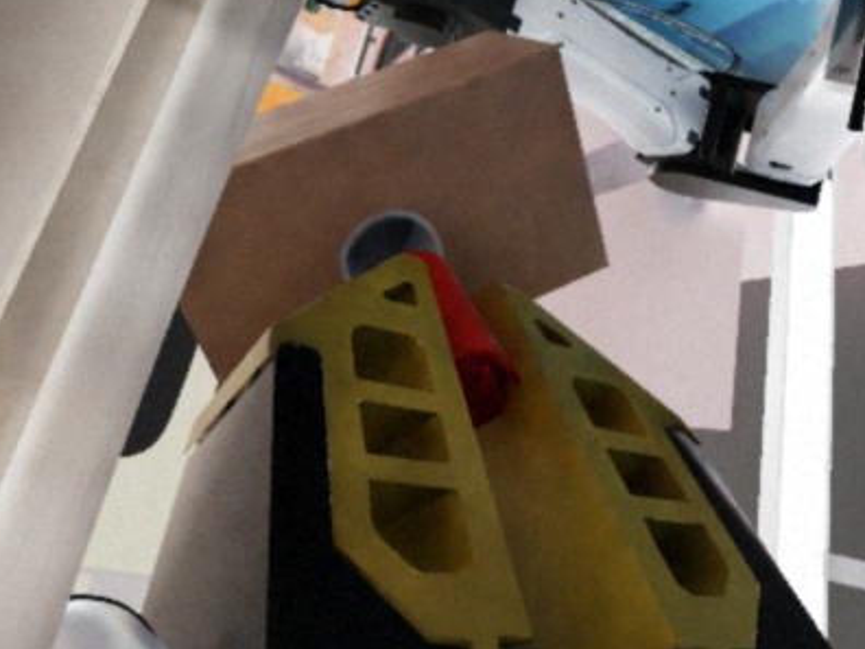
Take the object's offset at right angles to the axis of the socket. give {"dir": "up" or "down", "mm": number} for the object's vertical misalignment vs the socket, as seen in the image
{"dir": "down", "mm": 2}

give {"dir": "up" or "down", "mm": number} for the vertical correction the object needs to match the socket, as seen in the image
{"dir": "up", "mm": 2}

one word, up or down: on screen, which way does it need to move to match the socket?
up

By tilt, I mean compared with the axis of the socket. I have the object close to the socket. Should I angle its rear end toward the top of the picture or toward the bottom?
Top

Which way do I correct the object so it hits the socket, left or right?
left

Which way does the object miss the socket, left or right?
right
